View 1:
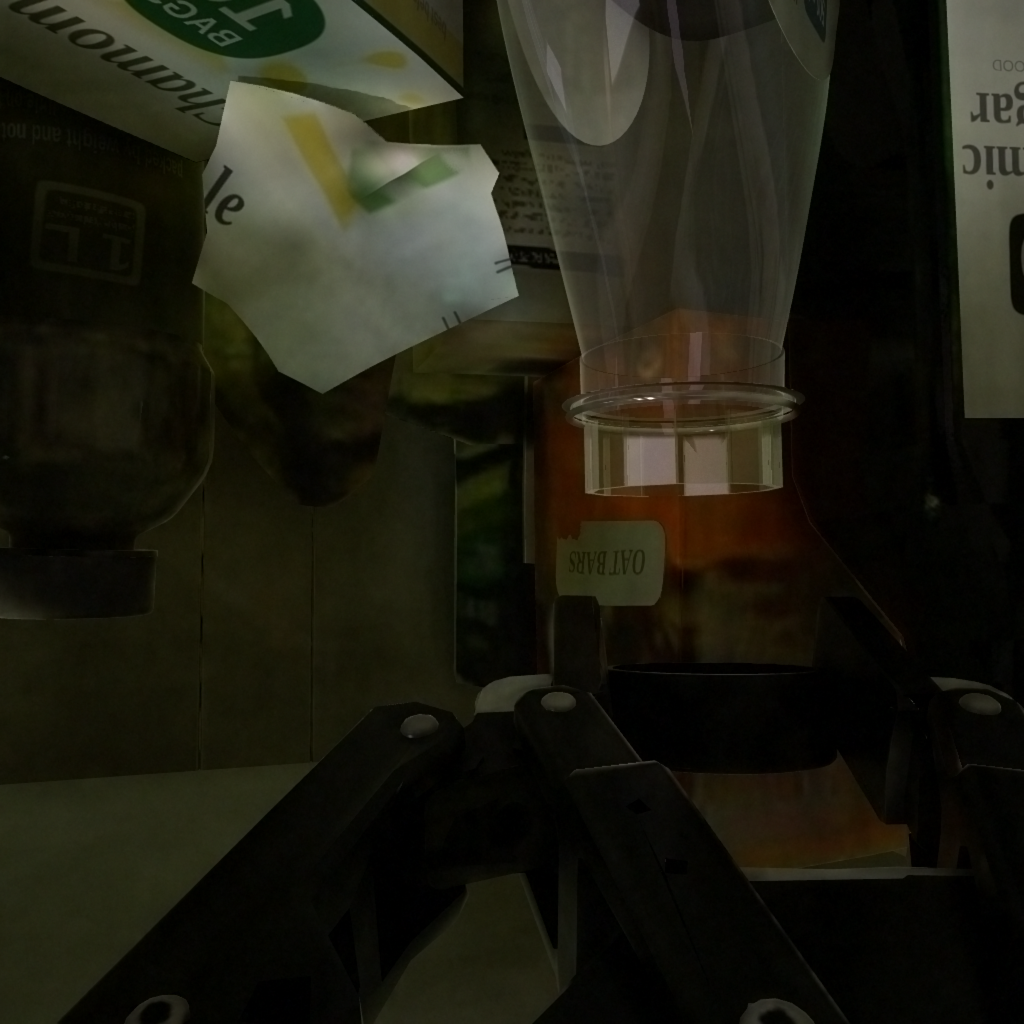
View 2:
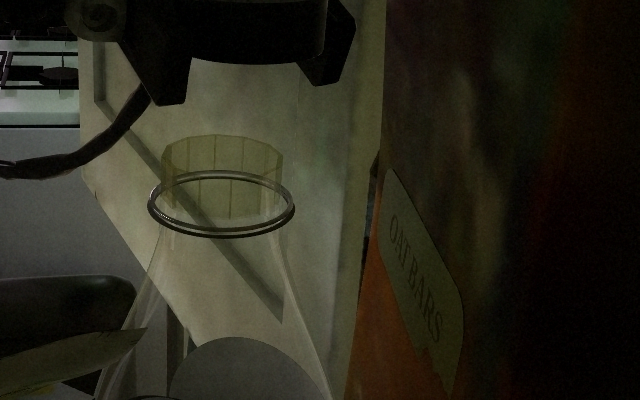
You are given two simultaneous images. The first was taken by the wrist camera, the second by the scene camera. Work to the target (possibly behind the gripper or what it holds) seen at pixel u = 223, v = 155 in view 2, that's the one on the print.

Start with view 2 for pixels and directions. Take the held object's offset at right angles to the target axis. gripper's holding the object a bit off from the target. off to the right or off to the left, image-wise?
to the right

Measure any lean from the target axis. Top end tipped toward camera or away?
away
